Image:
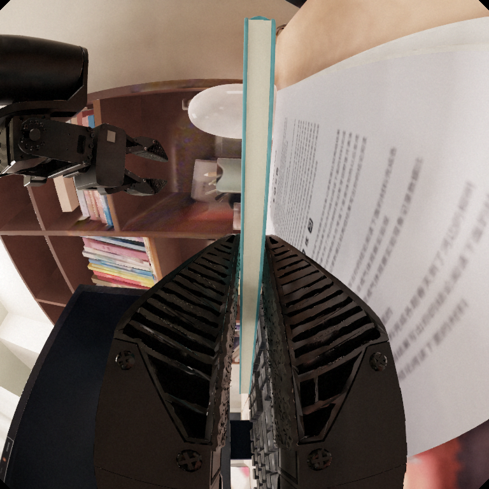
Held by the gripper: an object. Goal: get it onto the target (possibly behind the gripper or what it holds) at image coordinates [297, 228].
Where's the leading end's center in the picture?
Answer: (252, 189)
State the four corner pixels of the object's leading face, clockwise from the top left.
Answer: (276, 14), (249, 395), (248, 217), (251, 90)
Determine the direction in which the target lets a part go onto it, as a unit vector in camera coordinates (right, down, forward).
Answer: [1.00, 0.03, 0.06]
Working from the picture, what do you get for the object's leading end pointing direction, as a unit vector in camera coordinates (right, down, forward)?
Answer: [1.00, 0.02, 0.00]
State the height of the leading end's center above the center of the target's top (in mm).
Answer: 34
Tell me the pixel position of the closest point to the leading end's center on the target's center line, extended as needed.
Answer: (251, 226)
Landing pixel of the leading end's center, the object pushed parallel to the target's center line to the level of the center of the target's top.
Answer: (298, 192)
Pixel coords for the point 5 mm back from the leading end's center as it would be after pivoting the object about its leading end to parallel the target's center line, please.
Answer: (245, 189)
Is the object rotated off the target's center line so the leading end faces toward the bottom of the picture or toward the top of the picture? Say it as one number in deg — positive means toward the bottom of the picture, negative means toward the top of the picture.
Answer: -0.9
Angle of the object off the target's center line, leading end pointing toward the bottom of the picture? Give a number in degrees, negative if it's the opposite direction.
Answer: -0.9
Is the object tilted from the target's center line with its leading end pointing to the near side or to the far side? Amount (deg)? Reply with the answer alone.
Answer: 3.4° to the near side
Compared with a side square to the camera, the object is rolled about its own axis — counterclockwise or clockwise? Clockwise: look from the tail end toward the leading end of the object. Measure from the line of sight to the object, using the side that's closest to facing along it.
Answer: clockwise
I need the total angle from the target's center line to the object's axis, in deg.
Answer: 3.5
